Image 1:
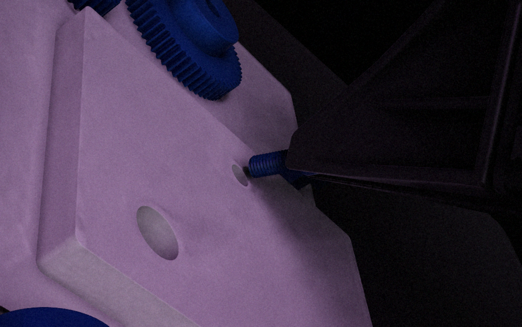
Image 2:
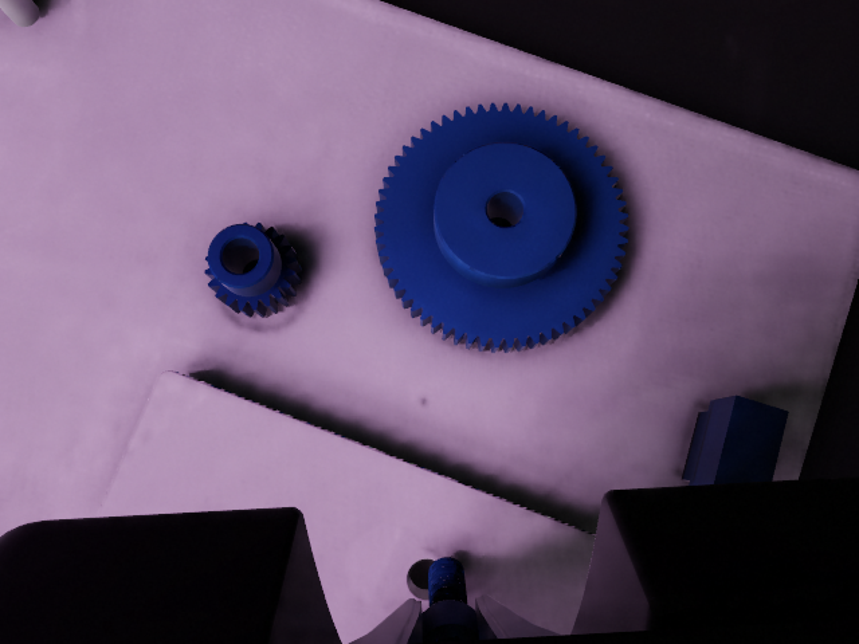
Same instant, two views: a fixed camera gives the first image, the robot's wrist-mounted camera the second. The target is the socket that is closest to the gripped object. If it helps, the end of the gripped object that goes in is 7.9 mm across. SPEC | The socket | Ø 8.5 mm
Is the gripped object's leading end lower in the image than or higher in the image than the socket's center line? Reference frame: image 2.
Higher
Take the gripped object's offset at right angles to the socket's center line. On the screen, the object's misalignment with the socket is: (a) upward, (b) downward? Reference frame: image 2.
(a) upward
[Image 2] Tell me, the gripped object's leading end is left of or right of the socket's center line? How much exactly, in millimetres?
Right, 4.2 mm
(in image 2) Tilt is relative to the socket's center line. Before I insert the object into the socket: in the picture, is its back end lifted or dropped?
Dropped
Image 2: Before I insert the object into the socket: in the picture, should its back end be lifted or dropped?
Lifted
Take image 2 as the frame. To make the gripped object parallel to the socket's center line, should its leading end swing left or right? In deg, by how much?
Right, 1°
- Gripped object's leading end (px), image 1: [254, 167]
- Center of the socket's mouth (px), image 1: [240, 175]
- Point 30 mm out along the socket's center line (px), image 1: [309, 128]
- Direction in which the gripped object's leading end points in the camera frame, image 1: [-0.85, 0.16, 0.50]
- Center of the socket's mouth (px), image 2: [426, 579]
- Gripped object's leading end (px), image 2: [446, 571]
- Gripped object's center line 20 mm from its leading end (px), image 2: [449, 627]
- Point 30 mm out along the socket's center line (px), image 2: [426, 603]
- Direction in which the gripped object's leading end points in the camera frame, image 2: [-0.01, -0.24, 0.97]
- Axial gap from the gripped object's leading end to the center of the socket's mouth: 4.1 mm
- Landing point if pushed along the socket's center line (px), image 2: [445, 569]
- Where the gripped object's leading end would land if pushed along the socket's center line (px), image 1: [245, 173]
